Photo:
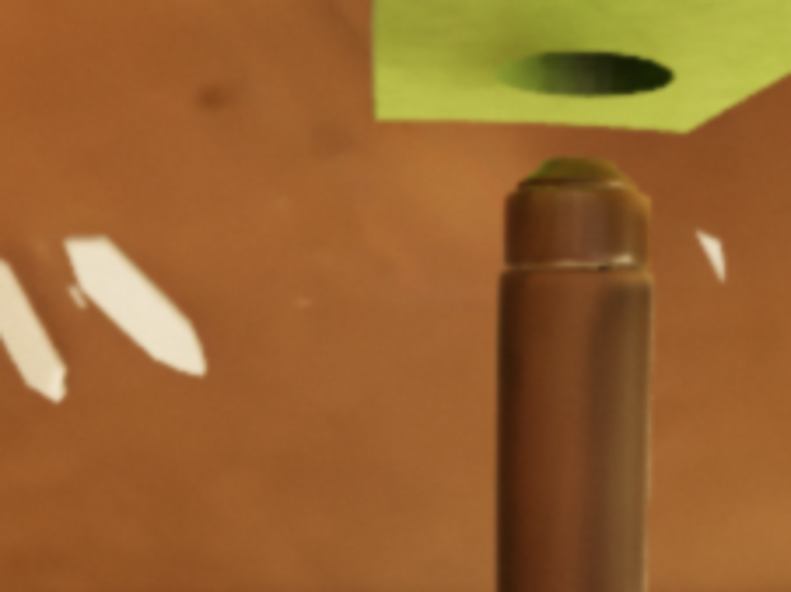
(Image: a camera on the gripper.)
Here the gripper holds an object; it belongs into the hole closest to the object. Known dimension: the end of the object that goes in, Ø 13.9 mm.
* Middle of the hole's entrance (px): (584, 76)
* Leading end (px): (578, 161)
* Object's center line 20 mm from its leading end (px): (574, 379)
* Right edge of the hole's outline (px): (674, 78)
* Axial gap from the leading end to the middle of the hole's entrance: 7.0 mm
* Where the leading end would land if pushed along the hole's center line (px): (579, 88)
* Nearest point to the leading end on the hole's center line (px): (582, 152)
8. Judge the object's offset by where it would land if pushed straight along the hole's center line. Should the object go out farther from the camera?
No
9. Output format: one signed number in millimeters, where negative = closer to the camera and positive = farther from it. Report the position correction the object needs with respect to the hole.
-4.6
